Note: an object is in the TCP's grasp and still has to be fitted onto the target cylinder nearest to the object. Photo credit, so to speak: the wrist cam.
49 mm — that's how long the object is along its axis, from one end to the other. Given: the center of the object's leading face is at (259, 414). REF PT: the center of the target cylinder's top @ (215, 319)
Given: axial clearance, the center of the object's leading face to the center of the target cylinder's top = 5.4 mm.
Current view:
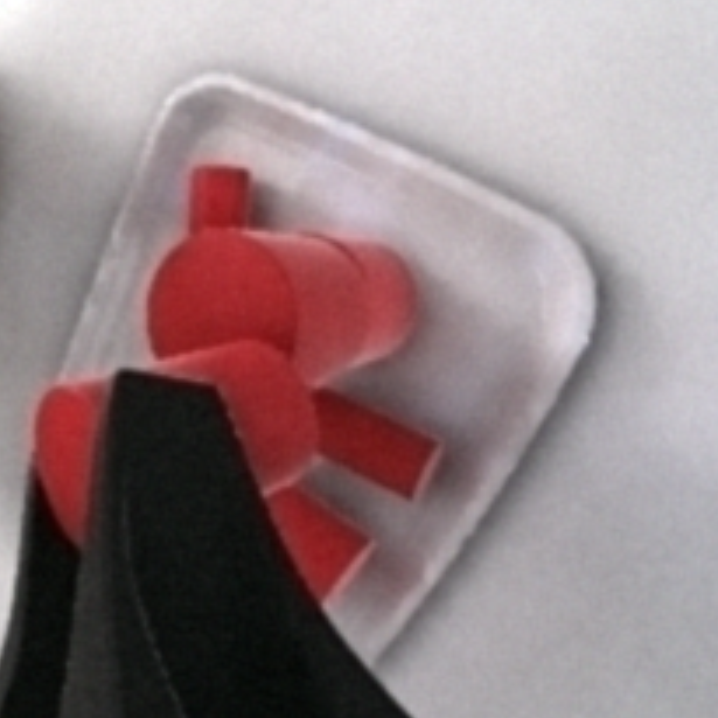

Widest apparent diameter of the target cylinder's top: 181 px
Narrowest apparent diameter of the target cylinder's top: 151 px
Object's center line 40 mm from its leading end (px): (117, 463)
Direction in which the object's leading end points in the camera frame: [0.74, -0.12, 0.67]
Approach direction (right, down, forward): [0.56, -0.01, 0.83]
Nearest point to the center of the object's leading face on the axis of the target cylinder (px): (202, 320)
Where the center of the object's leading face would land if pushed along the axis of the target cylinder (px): (270, 410)
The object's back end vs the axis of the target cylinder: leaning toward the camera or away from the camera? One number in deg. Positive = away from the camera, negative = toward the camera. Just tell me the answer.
15
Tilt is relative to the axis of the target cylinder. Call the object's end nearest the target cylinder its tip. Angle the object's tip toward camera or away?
away
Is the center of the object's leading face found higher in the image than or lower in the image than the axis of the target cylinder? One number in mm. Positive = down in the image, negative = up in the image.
24.3
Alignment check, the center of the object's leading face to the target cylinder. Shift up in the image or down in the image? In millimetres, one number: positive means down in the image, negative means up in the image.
-24.3
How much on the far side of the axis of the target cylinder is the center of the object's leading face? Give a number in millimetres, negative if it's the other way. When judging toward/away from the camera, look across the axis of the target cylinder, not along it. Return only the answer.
-10.1
